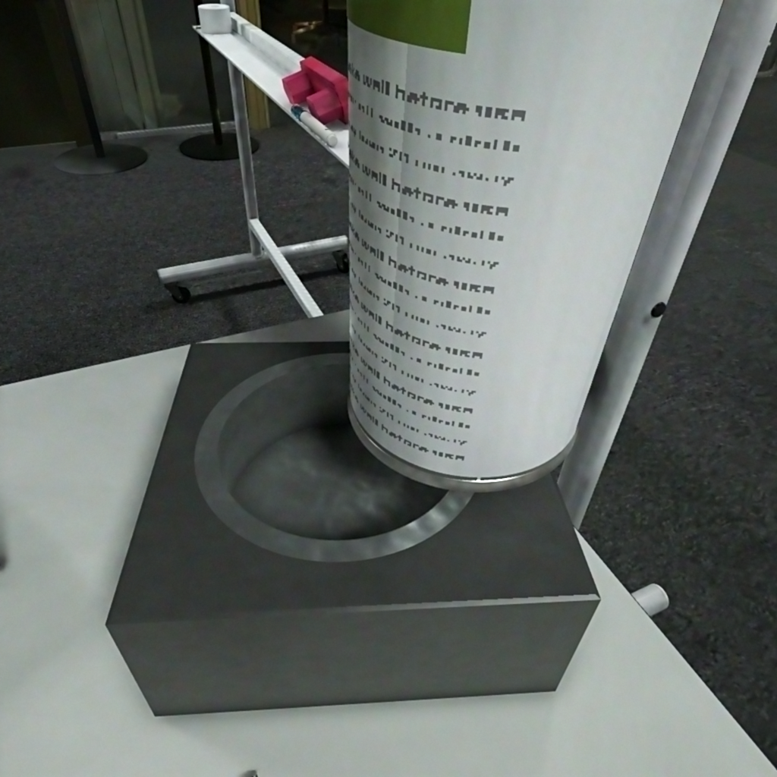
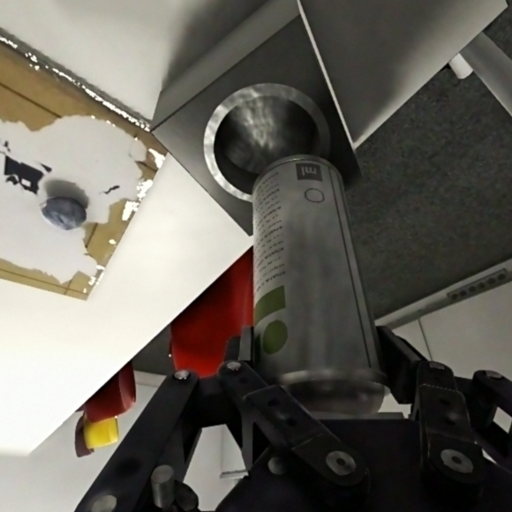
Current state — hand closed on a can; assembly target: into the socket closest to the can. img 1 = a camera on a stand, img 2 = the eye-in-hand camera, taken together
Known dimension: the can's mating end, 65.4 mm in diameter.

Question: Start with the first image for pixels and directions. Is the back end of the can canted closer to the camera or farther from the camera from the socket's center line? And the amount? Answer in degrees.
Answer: Closer, 1 degree

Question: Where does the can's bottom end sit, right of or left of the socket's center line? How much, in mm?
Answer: Right, 33.7 mm

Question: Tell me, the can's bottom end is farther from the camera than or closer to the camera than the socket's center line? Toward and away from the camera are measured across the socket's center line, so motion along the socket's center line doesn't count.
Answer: Farther

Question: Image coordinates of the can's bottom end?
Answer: (461, 402)

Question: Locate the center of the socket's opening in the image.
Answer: (341, 438)

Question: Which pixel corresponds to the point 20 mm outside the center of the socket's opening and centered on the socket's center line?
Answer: (340, 385)

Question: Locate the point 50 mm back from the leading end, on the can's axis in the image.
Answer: (486, 243)

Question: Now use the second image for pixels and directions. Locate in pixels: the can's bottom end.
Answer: (297, 196)

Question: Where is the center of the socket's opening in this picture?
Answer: (267, 153)

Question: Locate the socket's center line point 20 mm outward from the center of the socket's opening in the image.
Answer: (268, 173)

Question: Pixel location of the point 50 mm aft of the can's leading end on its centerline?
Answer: (303, 250)

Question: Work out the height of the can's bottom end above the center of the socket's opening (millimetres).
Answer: 9.1 mm

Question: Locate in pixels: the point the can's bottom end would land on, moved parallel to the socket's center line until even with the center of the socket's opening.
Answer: (296, 188)

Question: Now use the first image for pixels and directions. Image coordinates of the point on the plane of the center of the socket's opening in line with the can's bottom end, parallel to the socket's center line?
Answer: (458, 425)

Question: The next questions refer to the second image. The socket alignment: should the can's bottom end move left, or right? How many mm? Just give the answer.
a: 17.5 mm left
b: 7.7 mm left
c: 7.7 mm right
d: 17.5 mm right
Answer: a

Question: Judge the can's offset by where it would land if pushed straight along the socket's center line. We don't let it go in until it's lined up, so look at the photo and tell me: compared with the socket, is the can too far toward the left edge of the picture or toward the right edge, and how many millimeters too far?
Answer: Toward the right edge, 17.5 mm
